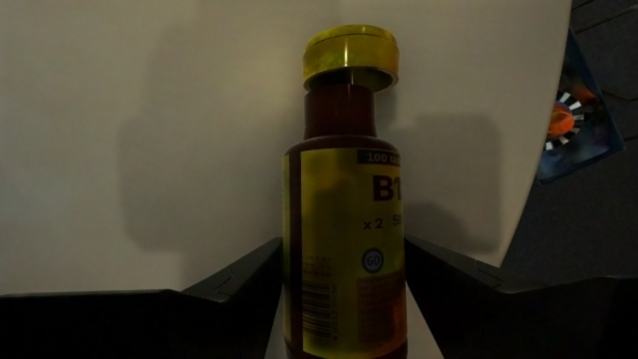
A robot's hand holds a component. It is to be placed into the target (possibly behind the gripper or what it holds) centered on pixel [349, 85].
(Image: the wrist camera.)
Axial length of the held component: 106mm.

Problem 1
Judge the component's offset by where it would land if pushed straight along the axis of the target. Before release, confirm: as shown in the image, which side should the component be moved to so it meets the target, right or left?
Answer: Right
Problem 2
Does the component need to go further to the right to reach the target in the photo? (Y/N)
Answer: Y
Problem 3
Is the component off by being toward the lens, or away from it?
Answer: Away from the lens, 3 mm.
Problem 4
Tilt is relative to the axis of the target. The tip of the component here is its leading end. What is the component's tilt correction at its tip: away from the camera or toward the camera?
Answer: The tip needs 7° toward the camera.
